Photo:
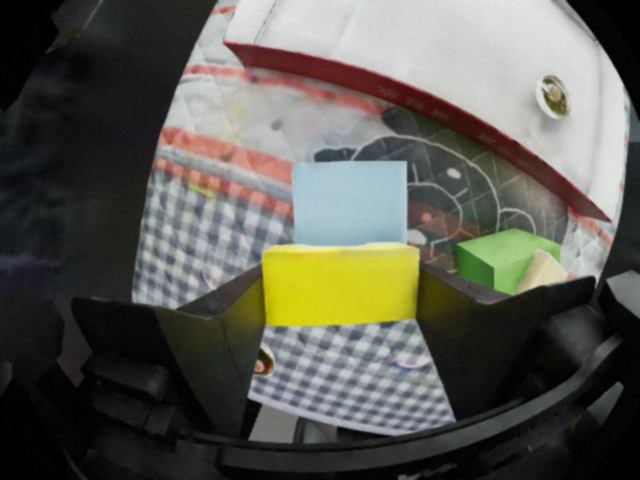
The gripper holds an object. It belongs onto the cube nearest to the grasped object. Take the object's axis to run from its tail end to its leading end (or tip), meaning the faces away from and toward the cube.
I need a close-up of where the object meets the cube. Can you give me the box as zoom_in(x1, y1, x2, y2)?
zoom_in(210, 120, 500, 410)
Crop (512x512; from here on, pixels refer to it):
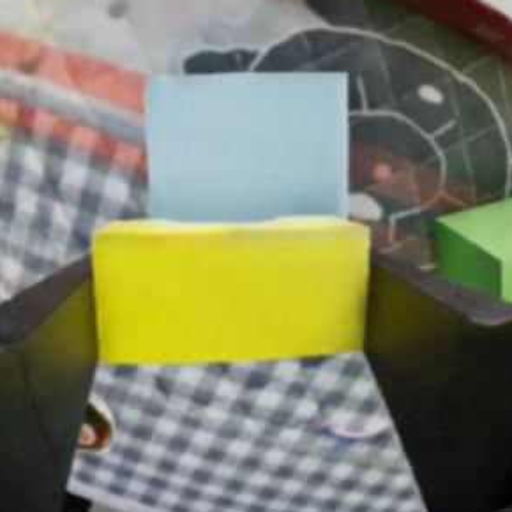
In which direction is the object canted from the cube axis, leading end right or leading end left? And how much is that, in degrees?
7 degrees left
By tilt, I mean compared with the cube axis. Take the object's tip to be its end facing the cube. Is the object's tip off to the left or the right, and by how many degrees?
The left, 7°
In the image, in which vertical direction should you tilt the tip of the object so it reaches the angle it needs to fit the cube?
Up
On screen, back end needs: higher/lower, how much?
Lower, 8°
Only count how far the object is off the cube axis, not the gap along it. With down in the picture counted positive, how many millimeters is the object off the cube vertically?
23.1 mm
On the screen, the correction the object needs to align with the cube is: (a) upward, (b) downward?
(a) upward
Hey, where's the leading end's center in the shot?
(224, 271)
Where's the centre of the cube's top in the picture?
(248, 178)
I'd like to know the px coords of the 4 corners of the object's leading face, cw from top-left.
(111, 220), (331, 214), (328, 317), (117, 325)
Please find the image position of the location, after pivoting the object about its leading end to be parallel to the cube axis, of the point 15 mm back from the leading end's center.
(221, 293)
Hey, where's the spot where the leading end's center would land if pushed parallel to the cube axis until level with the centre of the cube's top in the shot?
(226, 254)
